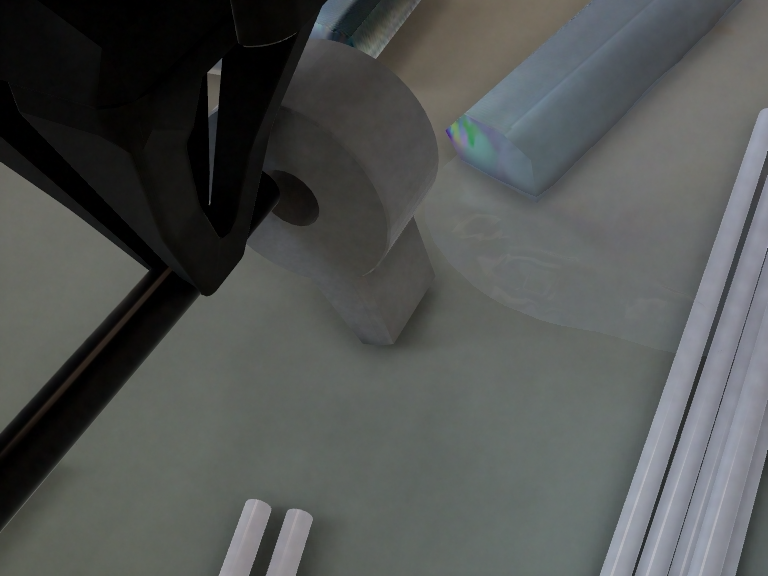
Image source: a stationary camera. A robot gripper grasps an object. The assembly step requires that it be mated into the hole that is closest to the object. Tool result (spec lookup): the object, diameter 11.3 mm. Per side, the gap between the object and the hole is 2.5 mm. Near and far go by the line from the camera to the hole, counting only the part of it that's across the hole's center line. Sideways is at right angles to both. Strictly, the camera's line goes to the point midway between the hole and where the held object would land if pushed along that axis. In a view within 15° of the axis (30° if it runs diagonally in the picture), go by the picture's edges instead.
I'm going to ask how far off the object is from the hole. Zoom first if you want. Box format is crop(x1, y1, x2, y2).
crop(130, 110, 390, 370)
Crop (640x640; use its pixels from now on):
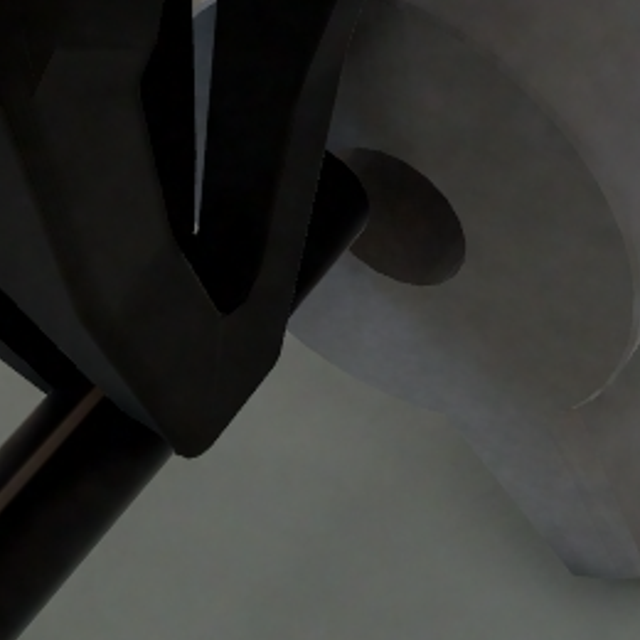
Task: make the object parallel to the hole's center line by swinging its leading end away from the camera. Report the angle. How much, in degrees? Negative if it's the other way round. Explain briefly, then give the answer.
If it were straight, the object would be seen about 53° from end-on
It's seen about 52° from end-on
Its rear end leans 53 - 52 = 1° toward the camera, so its leading end points away from the camera
Answer: -1
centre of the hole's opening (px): (390, 218)
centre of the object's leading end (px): (317, 190)
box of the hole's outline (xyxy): [315, 147, 465, 285]
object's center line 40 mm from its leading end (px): (70, 471)
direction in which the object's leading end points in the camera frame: [0.44, -0.66, 0.61]
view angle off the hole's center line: 52°
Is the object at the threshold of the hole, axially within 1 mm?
yes
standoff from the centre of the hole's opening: 0.3 mm
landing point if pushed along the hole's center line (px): (319, 188)
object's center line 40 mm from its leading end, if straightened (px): (69, 475)
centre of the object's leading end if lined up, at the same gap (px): (388, 219)
